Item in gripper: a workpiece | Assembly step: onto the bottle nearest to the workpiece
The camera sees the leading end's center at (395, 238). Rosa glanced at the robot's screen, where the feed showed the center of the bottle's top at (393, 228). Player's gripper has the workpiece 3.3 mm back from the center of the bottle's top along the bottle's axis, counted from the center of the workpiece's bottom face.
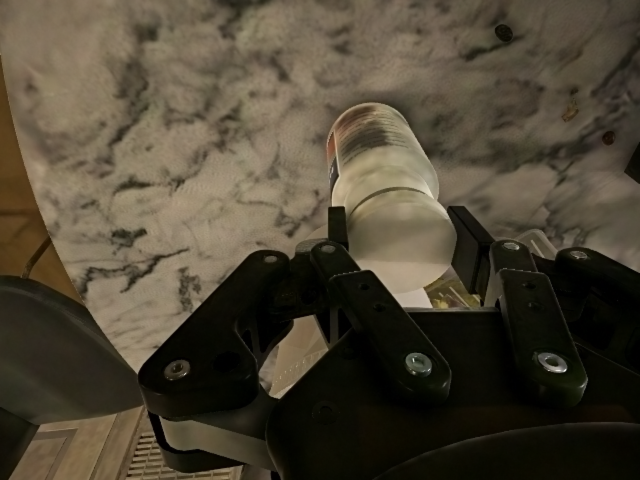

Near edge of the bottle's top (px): (382, 188)
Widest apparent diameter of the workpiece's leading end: 111 px
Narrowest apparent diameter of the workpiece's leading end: 87 px
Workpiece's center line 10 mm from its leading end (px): (399, 252)
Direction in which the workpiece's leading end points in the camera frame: [-0.01, -0.58, 0.82]
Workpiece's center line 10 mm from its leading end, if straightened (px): (399, 252)
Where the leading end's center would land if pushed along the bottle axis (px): (394, 233)
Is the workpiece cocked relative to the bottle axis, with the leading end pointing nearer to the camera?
No
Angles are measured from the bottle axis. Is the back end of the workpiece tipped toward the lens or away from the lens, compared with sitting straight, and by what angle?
Toward the lens, 2°
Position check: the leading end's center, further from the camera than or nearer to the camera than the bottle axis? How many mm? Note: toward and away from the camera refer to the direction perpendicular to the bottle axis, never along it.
3 mm further
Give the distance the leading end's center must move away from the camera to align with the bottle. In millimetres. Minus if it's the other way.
-3
